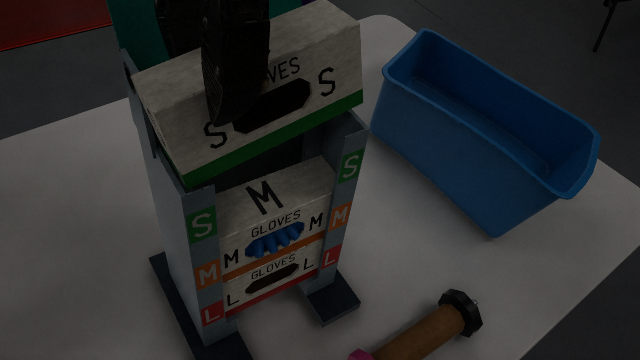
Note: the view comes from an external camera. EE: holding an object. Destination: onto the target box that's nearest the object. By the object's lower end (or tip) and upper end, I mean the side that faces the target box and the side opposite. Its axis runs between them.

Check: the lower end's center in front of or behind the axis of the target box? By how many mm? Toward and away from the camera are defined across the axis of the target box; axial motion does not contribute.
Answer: Behind, 1 mm
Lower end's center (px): (266, 127)
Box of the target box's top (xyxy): [172, 153, 348, 250]
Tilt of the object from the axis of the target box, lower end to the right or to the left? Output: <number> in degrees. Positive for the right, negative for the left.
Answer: 11
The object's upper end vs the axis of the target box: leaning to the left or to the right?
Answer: Left
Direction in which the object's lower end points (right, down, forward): [0.10, 0.67, 0.73]
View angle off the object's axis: 50 degrees
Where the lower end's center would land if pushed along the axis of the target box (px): (264, 196)
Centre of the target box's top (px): (264, 197)
